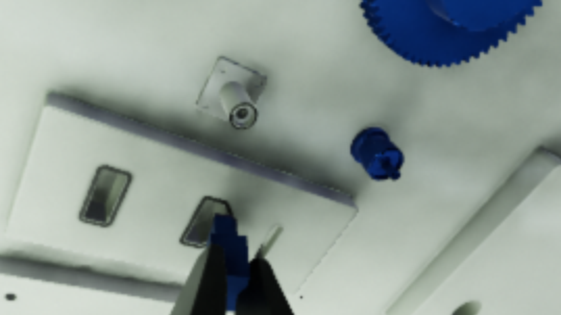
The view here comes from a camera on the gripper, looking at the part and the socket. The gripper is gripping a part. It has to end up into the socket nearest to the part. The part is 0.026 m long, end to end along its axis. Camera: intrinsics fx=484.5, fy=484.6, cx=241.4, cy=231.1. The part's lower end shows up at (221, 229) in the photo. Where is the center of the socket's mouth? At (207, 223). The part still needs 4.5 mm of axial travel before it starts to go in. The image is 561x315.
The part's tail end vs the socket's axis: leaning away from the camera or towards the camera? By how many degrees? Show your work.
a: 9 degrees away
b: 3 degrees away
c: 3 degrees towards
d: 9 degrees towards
If it were straight, the part would be seen about 42° from end-on
It's seen about 51° from end-on
Its tail end leans 51 - 42 = 9° away from the camera, so its leading end points towards the camera
Answer: a

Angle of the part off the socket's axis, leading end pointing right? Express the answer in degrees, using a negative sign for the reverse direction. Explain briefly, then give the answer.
Leading end at (221, 229)
10 mm back along its center line: (222, 252)
If it were straight, that would be at (228, 248)
The difference has a component of 6.5 px left
At about 2.98 px/mm, that's 6.5 / 2.98 = 2.2 mm
Its tail end leans asin(2.2 / 10) = 13° that way, so its leading end points right
Answer: 13

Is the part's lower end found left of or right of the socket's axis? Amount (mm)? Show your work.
Leading end at (221, 229), socket at (207, 223)
Gap along the axis ≈ 4.5 mm
Pushed straight in, it lands at (219, 221)
Its miss has a component of 11.4 px right
Scale that way ≈ 2.82 px/mm
Offset = 11.4 / 2.82 = 4.0 mm
Answer: 4.0 mm right
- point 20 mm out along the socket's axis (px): (219, 262)
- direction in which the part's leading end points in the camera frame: [-0.05, -0.78, 0.62]
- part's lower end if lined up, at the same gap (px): (210, 232)
